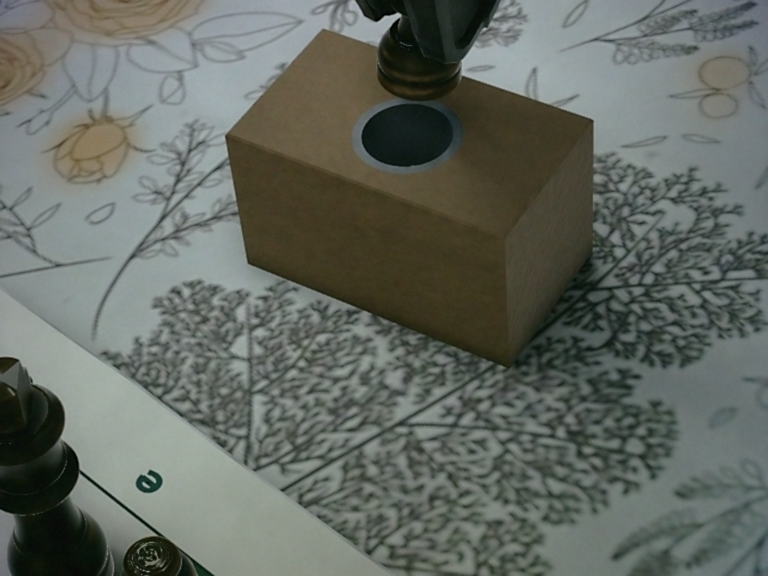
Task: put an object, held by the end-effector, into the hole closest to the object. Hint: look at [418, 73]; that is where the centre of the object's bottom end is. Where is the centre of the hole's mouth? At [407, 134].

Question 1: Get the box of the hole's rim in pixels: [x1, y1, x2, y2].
[361, 103, 453, 166]
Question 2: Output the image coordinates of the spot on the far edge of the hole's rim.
[404, 103]
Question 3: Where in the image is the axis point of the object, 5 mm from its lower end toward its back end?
[419, 53]
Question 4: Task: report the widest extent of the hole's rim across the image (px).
92 px
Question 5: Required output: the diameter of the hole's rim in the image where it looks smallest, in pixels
63 px
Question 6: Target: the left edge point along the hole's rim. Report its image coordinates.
[361, 138]
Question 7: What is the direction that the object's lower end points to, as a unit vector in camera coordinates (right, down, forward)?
[-0.02, 0.68, 0.74]
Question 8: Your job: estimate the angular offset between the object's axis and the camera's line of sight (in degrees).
49°
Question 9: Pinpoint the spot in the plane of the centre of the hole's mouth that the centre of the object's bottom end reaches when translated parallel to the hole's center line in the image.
[421, 107]
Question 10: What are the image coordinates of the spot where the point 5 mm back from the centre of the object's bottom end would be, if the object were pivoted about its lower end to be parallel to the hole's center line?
[417, 53]
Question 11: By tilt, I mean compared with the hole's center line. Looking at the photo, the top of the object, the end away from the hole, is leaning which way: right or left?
right
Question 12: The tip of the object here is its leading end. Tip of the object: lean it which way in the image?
Right
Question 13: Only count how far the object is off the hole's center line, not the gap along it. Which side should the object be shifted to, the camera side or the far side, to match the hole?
The camera side, 7 mm.
